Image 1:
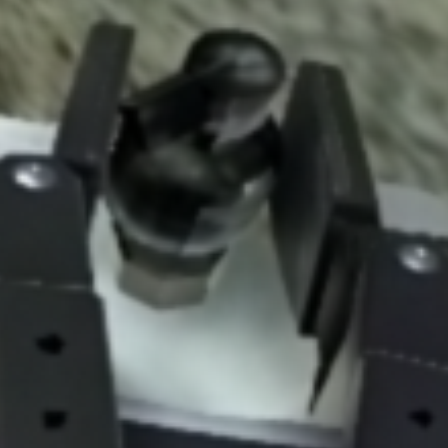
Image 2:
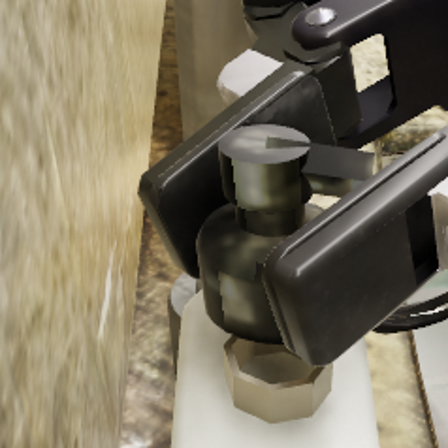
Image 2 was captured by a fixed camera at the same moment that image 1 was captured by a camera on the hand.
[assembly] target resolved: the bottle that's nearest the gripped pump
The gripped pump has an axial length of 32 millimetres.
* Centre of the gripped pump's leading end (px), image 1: (182, 193)
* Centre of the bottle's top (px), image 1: (171, 231)
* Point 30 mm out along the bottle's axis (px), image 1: (195, 106)
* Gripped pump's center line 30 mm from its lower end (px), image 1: (236, 63)
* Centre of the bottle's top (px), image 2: (278, 350)
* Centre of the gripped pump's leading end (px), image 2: (277, 305)
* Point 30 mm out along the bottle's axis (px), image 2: (278, 215)
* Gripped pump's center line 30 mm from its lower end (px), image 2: (263, 145)
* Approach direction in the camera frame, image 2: [-0.03, 0.72, 0.70]
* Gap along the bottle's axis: 10.6 mm
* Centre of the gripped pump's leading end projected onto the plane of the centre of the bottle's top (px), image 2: (277, 348)
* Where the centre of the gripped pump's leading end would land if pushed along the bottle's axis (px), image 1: (174, 233)
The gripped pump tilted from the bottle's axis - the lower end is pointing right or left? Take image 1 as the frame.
Left
